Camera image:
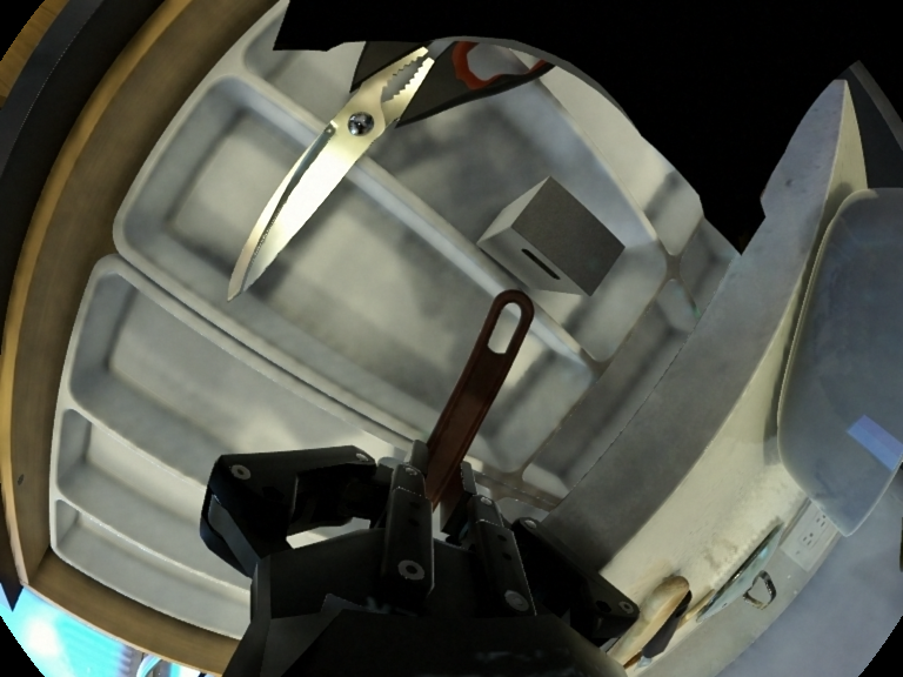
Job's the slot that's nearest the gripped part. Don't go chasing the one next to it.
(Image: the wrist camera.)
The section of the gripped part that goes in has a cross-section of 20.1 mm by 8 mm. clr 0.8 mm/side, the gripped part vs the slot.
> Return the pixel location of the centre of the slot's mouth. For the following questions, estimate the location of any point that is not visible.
[540, 264]
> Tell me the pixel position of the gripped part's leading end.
[521, 291]
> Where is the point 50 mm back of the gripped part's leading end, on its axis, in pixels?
[474, 392]
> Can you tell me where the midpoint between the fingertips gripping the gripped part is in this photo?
[434, 467]
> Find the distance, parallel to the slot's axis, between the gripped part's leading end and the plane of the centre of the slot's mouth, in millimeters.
14.2 mm
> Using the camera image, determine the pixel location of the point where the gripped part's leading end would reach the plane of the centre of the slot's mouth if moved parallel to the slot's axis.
[540, 266]
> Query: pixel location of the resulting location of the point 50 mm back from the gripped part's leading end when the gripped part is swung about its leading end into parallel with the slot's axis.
[453, 379]
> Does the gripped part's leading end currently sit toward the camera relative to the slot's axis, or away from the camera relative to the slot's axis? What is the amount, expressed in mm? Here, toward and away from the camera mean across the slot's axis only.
Unclear from this view: somewhere between 1.0 mm away and 11.0 mm away. A closer look or another angle would help.
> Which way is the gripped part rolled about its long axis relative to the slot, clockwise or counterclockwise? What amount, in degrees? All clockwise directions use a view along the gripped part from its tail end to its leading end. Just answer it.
Counterclockwise, 5°
